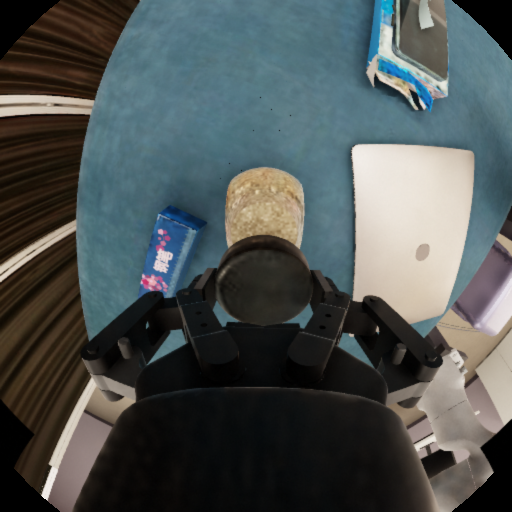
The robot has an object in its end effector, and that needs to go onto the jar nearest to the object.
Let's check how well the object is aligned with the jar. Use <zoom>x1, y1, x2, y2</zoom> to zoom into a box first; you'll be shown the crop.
<zoom>190, 180, 380, 370</zoom>
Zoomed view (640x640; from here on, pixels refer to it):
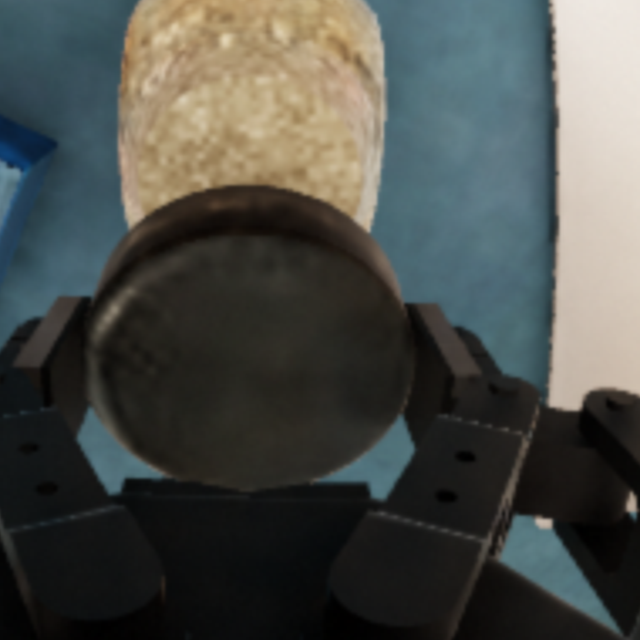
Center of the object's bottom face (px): [248, 324]
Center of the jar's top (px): [250, 185]
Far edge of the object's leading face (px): [244, 436]
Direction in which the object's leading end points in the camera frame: [0.04, -0.50, 0.86]
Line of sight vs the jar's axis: 22°
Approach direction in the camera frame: [0.04, -0.46, 0.89]
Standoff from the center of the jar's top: 32 mm
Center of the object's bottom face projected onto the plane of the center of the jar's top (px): [249, 255]
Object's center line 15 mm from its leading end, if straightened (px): [246, 366]
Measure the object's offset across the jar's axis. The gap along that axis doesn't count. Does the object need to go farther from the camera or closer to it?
Closer to the camera, by 19 mm.
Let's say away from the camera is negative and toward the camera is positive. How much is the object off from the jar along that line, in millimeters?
-19 mm
